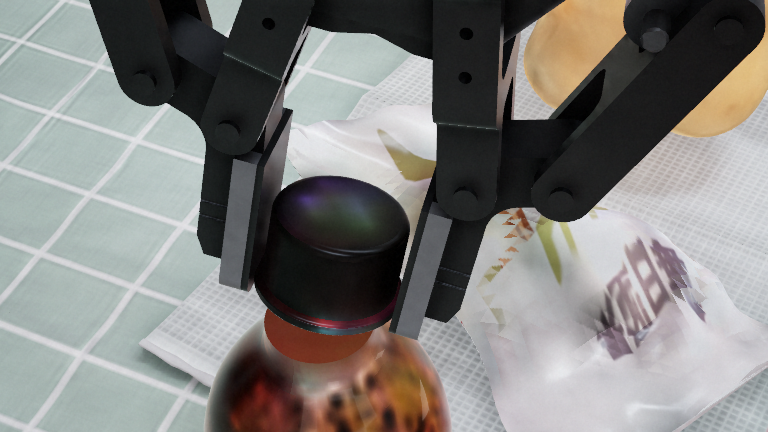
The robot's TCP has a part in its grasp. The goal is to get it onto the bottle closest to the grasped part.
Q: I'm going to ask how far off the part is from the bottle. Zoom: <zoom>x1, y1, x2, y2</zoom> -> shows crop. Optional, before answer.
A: <zoom>210, 132, 510, 432</zoom>
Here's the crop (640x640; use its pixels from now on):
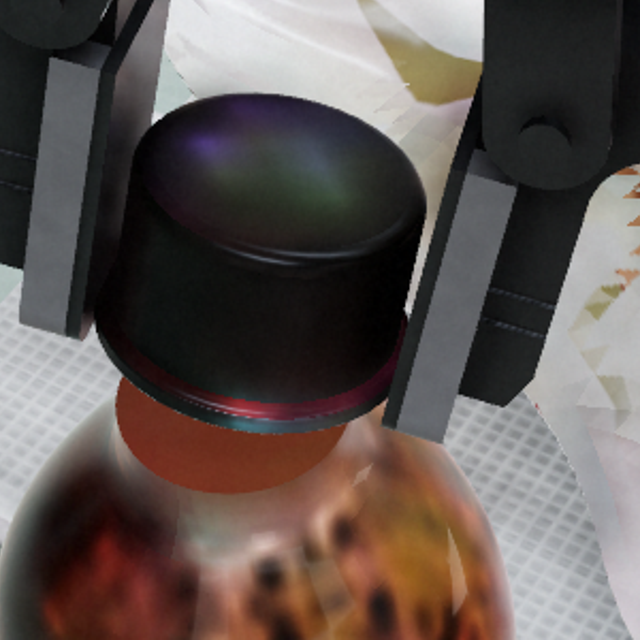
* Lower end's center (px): x=251, y=330
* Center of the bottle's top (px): x=233, y=399
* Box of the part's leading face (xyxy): [93, 234, 407, 435]
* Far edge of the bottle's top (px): x=227, y=310
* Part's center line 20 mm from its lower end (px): x=281, y=177
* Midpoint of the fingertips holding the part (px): x=260, y=288
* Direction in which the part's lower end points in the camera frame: [-0.17, 0.81, 0.57]
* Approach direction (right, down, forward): [0.02, 0.70, 0.72]
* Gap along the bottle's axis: 1.67 cm
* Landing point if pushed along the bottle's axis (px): x=259, y=430
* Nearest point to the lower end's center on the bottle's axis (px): x=225, y=299
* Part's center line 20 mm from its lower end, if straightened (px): x=242, y=199

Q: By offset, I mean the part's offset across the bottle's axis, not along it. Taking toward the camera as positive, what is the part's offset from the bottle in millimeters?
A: 4.6 mm

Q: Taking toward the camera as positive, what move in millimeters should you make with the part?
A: -4.6 mm

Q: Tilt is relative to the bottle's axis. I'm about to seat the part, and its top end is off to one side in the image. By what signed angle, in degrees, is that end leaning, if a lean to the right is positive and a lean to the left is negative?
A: 12°

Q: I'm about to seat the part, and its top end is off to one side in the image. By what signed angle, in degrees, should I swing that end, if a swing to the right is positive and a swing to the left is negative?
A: -12°

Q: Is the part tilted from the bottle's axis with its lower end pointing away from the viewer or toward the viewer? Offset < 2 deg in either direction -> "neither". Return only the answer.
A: Toward

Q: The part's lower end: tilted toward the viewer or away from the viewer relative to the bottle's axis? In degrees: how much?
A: Toward, 10 deg
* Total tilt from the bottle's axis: 15 deg
